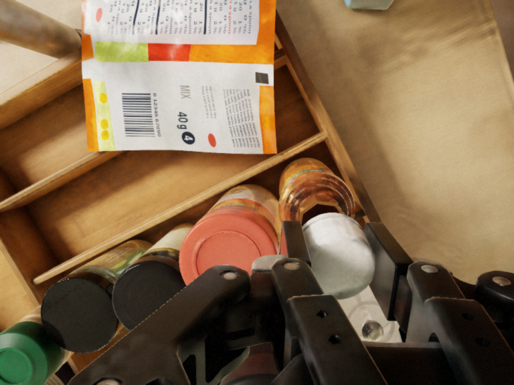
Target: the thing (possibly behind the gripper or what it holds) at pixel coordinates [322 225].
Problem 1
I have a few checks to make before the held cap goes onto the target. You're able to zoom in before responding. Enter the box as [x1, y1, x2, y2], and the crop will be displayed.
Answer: [280, 190, 420, 330]
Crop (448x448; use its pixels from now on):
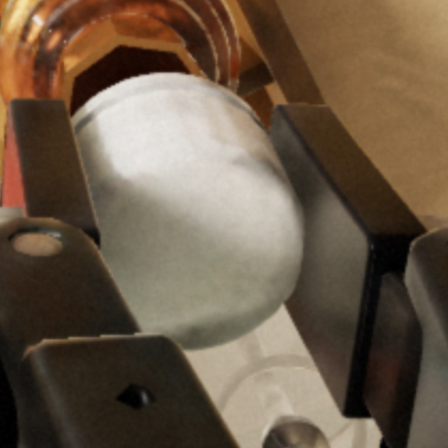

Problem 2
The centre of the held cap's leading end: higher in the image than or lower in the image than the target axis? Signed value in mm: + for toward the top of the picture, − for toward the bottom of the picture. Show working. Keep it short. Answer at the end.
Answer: Leading end at (160, 178), target at (137, 114)
Gap along the axis ≈ 22.7 mm
Pushed straight on, it lands at (145, 136)
Its miss has a component of 22.1 px toward the bottom of the picture
Scale that way ≈ 6.65 px/mm
Offset = 22.1 / 6.65 = 3.3 mm
Answer: -3.3

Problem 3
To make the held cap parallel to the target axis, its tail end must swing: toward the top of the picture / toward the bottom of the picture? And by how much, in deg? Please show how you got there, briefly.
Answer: Leading end at (160, 178)
20 mm back along its center line: (190, 252)
If it were straight, that would be at (178, 225)
The difference has a component of 27.4 px toward the bottom of the picture
At about 8.36 px/mm, that's 27.4 / 8.36 = 3.3 mm
Its tail end leans asin(3.3 / 20) = 9° that way, so its leading end points toward the top of the picture
Answer: up, 9 degrees

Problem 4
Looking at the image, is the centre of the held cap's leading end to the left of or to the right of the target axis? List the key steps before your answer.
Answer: Leading end at (160, 178), target at (137, 114)
Gap along the axis ≈ 22.7 mm
Pushed straight on, it lands at (145, 136)
Its miss has a component of 8.6 px right
Scale that way ≈ 6.86 px/mm
Offset = 8.6 / 6.86 = 1.3 mm
Answer: right

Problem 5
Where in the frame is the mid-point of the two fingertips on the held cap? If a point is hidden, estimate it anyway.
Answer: (162, 171)

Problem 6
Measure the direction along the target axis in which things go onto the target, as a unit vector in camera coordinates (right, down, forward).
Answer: [0.07, -0.14, 0.99]

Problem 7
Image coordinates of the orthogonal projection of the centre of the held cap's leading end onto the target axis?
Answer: (151, 153)

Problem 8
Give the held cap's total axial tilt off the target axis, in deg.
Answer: 10 degrees
